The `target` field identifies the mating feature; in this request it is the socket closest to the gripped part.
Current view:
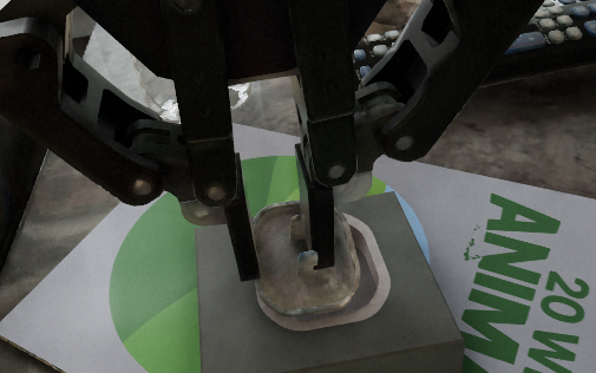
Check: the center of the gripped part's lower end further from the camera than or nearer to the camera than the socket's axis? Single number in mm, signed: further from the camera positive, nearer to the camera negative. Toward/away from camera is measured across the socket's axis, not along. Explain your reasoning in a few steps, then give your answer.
Bottom at (302, 257), socket at (317, 265)
Gap along the axis ≈ 7.0 mm
Pushed straight in, it lands at (304, 271)
Its miss has a component of 4.3 px nearer to the camera
Scale that way ≈ 2.26 px/mm
Offset = 4.3 / 2.26 = 1.9 mm
Answer: -1.9
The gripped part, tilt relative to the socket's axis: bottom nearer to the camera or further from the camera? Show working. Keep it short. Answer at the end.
Bottom at (302, 257)
10 mm back along its center line: (303, 244)
If it were straight, that would be at (299, 235)
The difference has a component of 7.6 px nearer to the camera
At about 2.28 px/mm, that's 7.6 / 2.28 = 3.3 mm
Its tail end leans asin(3.3 / 10) = 19° that way, so its bottom points further from the camera
Answer: Further
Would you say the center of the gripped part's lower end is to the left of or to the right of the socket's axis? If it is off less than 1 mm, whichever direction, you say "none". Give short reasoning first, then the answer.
Bottom at (302, 257), socket at (317, 265)
Gap along the axis ≈ 7.0 mm
Pushed straight in, it lands at (304, 271)
Its miss has a component of 13.4 px to the left
Scale that way ≈ 2.98 px/mm
Offset = 13.4 / 2.98 = 4.5 mm
Answer: Left
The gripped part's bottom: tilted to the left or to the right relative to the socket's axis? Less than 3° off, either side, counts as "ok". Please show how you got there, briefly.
Bottom at (302, 257)
10 mm back along its center line: (303, 244)
If it were straight, that would be at (299, 235)
The difference has a component of 2.9 px to the right
At about 3.16 px/mm, that's 2.9 / 3.16 = 0.9 mm
Its tail end leans asin(0.9 / 10) = 5° that way, so its bottom points to the left
Answer: Left
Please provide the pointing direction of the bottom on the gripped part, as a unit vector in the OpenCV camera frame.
[0.05, 0.55, 0.83]
